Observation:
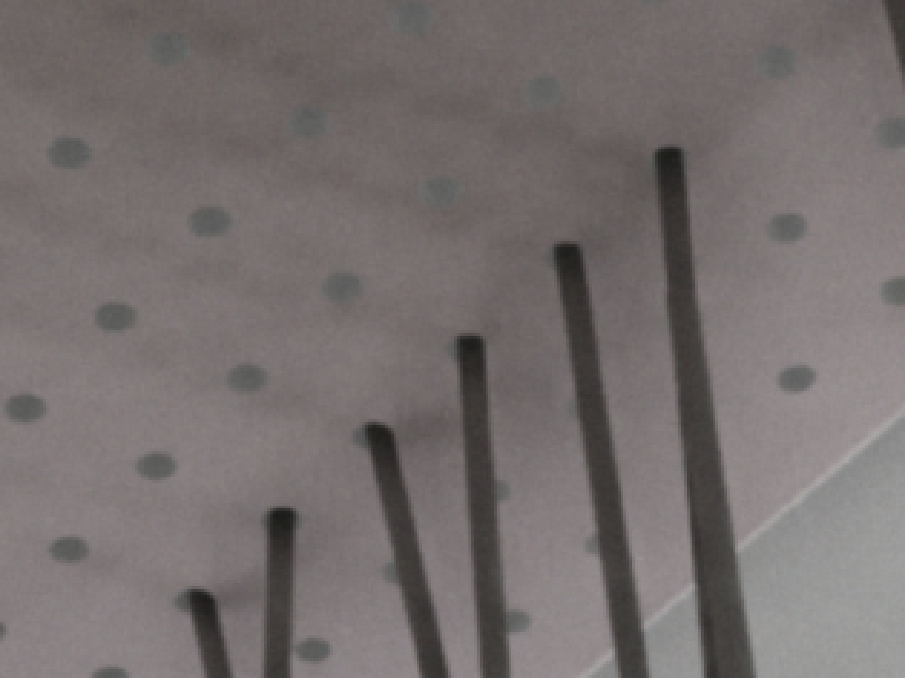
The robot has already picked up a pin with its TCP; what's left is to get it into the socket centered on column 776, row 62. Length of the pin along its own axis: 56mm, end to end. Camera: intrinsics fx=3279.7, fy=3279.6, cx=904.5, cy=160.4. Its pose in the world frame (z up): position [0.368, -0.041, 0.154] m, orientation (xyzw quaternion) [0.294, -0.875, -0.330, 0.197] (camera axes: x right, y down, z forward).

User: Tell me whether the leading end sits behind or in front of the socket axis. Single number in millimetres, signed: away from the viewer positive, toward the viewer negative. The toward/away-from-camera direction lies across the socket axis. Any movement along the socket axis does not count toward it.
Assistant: -1.8
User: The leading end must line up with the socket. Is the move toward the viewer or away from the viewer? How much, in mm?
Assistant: 1.8 mm away
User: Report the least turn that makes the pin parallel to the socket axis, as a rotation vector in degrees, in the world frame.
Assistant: [-3, -2, 0]
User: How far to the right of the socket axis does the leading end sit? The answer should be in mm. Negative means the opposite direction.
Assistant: -7.5
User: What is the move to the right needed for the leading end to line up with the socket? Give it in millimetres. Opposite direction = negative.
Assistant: 7.5
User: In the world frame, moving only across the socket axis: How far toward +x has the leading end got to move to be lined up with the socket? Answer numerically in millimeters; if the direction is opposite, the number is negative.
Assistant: -6.5
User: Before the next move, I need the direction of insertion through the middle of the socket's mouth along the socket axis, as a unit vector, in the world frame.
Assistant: [0.00, 0.00, -1.00]
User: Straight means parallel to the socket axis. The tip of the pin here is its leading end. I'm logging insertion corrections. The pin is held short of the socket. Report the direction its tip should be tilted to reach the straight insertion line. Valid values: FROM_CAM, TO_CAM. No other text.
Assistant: TO_CAM
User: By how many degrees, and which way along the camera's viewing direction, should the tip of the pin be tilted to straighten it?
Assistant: 3° toward the camera
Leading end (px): (679, 288)
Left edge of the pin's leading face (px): (664, 291)
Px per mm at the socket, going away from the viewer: 12.4
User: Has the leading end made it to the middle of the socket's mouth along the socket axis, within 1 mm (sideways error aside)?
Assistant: No
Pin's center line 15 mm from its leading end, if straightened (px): (709, 499)
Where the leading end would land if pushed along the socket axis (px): (647, 60)
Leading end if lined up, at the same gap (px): (818, 288)
